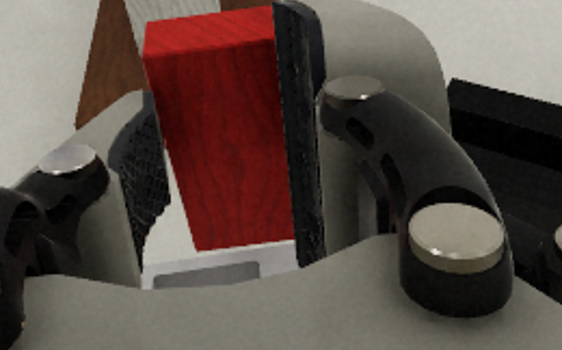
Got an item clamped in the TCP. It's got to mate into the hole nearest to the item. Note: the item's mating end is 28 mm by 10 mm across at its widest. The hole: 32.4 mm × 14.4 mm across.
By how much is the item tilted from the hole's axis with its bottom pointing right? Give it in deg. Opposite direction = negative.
-1
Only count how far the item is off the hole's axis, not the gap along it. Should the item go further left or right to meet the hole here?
left
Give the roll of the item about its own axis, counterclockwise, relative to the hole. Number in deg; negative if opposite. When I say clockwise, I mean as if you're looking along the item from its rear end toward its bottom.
-1
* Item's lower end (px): [246, 240]
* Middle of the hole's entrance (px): [206, 288]
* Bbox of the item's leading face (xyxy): [195, 225, 298, 254]
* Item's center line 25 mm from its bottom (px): [235, 175]
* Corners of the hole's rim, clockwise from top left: [152, 275], [258, 260], [263, 302], [150, 319]
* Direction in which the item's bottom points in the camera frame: [0.11, 0.80, 0.60]
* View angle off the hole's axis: 35°
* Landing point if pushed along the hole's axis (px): [254, 281]
